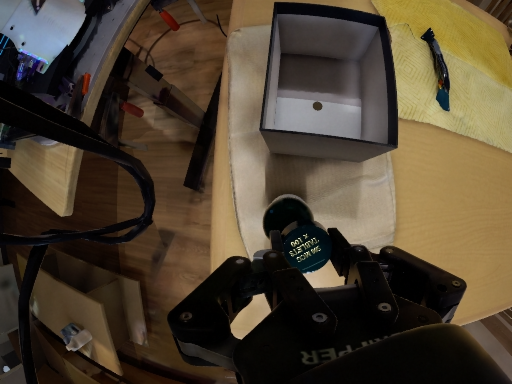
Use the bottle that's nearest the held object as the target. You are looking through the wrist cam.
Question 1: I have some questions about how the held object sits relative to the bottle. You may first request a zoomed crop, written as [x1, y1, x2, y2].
[230, 170, 350, 290]
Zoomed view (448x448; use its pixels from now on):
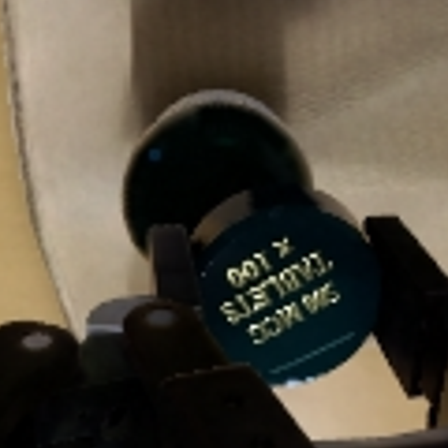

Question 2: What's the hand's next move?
Tilt the held object's rear end 5° left and 12° toward the top of the picture, pivoting on its leading end. Move the held object 12 mm left and 9 mm toward the top of the picture. Then guide it straight on.

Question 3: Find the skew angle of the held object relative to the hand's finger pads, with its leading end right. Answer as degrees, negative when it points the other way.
2
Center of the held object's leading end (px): [275, 272]
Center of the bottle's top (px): [218, 216]
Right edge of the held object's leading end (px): [368, 268]
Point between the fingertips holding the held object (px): [272, 262]
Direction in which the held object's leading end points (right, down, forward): [0.05, -0.22, 0.97]
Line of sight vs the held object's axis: 28°
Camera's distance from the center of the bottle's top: 18.7 cm
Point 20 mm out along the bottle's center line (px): [218, 234]

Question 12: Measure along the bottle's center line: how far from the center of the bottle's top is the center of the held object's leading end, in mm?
Can't tell exactly when looking along the axis: about 13 to 33 mm. A look from the side would settle it.
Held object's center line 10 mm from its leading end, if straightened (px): [279, 285]
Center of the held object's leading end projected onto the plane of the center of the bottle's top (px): [270, 254]
